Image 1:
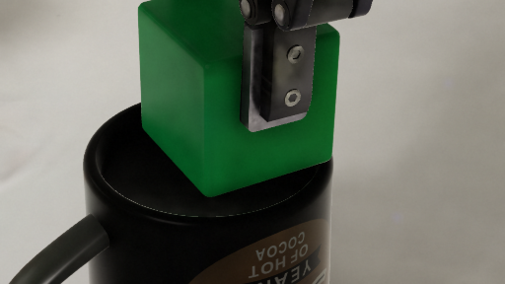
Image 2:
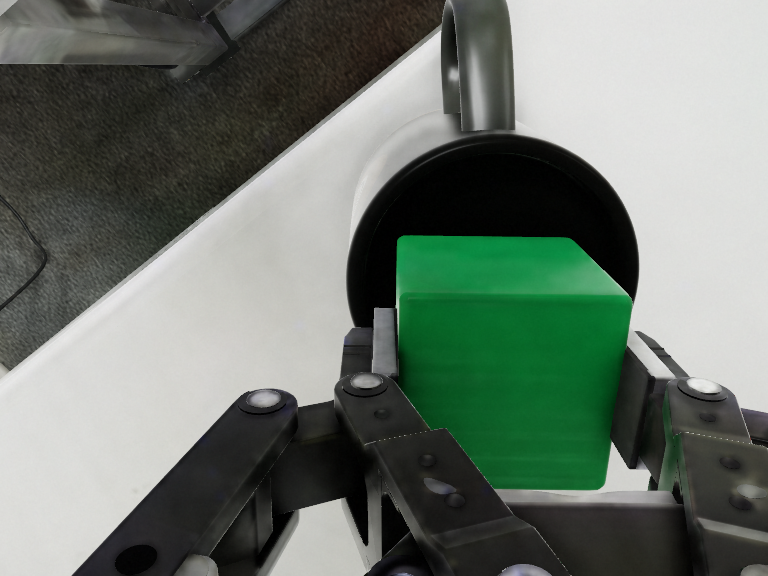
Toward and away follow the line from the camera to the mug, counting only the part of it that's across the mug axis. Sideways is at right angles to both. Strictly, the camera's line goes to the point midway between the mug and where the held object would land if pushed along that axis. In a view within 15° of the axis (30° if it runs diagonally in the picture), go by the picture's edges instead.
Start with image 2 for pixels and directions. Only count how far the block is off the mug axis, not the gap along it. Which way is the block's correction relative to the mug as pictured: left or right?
Right
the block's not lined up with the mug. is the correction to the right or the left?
to the right
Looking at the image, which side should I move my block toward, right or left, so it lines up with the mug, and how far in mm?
Right, 7.1 mm
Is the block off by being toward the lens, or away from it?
Away from the lens, 6.1 mm.
